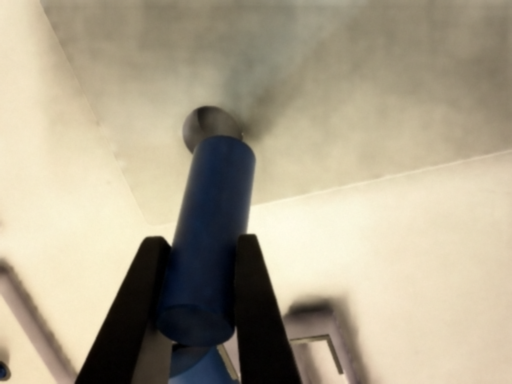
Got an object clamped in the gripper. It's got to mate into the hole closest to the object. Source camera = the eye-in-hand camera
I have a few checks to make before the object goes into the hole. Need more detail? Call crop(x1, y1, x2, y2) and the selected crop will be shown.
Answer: crop(80, 40, 370, 330)
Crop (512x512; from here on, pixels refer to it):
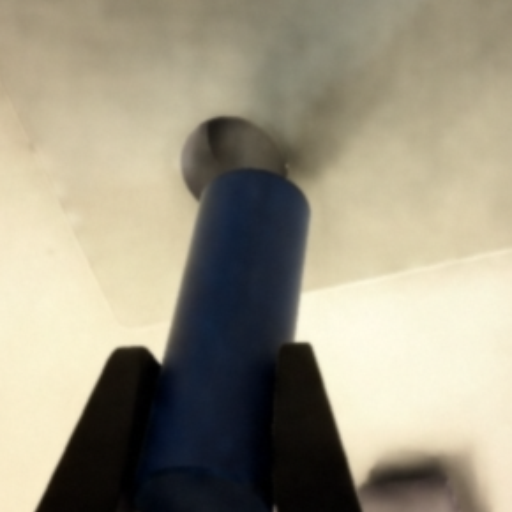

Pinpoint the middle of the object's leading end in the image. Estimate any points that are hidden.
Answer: (255, 208)

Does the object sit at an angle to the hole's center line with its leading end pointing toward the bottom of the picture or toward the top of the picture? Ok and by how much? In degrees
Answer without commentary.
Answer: 18.5 degrees up

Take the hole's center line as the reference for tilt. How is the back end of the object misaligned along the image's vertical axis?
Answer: Tilted down

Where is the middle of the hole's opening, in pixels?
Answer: (233, 169)

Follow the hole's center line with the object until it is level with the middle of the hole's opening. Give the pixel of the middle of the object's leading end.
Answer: (271, 182)

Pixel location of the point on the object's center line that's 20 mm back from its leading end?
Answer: (236, 312)

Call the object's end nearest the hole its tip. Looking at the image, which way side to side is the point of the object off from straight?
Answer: Left

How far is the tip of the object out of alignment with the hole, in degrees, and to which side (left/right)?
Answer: 6.5 degrees, left

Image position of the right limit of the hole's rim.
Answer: (287, 173)

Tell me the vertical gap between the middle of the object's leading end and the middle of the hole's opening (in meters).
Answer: 0.010

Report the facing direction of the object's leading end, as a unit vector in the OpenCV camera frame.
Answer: [0.09, -0.73, 0.68]

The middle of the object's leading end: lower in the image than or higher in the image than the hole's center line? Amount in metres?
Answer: 0.002 m lower
